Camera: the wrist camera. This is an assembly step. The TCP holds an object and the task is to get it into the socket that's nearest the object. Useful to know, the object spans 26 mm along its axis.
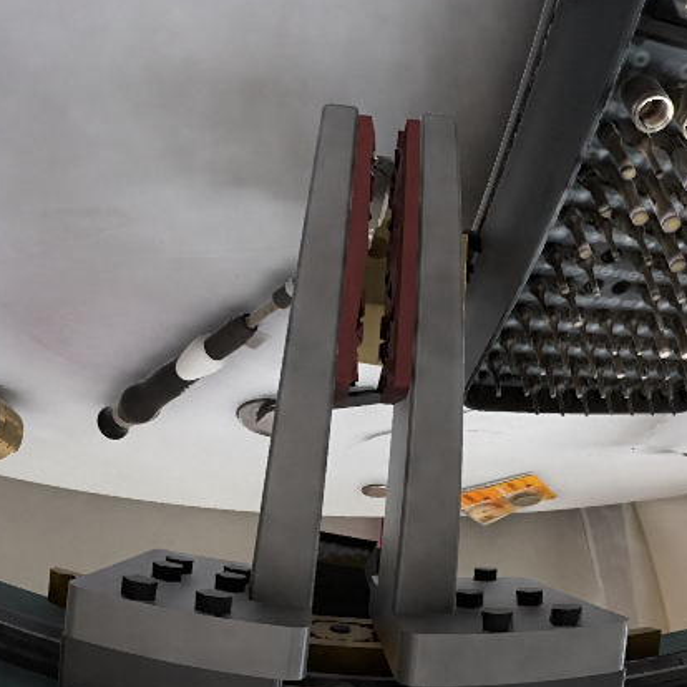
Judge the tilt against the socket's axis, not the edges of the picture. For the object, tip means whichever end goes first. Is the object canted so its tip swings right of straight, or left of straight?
Right
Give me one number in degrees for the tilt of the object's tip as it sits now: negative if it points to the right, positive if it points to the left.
-3°
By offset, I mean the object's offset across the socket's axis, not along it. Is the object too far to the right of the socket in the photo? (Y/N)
N
